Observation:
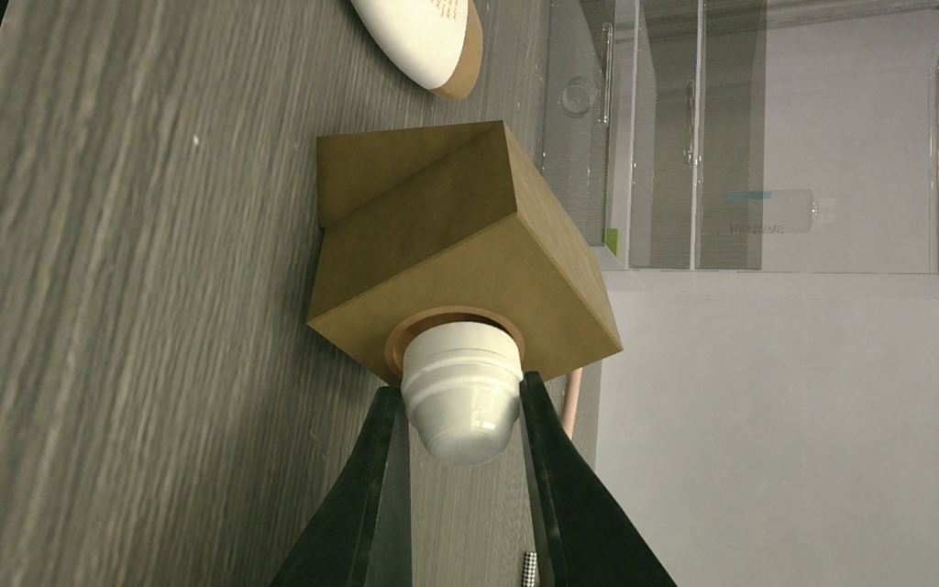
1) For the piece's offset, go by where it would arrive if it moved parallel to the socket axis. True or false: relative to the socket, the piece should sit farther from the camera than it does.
True
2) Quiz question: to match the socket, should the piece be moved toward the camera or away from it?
Away from it
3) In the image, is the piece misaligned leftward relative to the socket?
No
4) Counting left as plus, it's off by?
-2 mm
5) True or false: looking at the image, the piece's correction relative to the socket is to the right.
False
